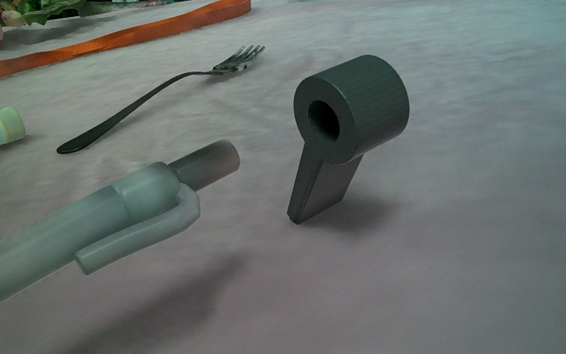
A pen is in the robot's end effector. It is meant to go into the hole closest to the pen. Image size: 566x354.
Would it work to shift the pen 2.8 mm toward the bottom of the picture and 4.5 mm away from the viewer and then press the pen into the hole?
No. That move goes the wrong way. Swing the pen's back end 3 degrees toward the top of the picture, pivoting on its leading end. Move the pen 2.8 mm toward the bottom of the picture and 4.5 mm toward the viewer. Then push it straight in.
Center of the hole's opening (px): (323, 121)
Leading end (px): (231, 153)
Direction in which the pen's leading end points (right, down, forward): [0.75, -0.44, 0.50]
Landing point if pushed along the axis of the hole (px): (312, 117)
